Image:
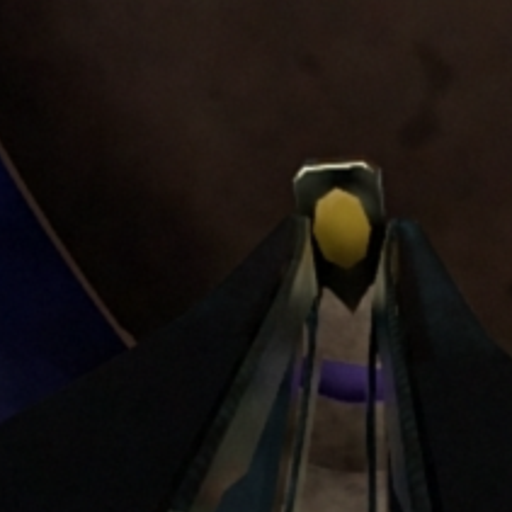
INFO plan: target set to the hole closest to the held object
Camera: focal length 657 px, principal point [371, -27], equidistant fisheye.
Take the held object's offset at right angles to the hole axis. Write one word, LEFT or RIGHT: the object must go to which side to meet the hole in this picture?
RIGHT

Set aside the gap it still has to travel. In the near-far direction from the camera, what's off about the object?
It's too near the camera.

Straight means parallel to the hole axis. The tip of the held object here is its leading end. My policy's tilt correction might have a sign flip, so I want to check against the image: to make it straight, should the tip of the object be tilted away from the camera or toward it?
The tip should be tilted away from the camera.

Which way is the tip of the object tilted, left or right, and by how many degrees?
Right, 17.1 degrees
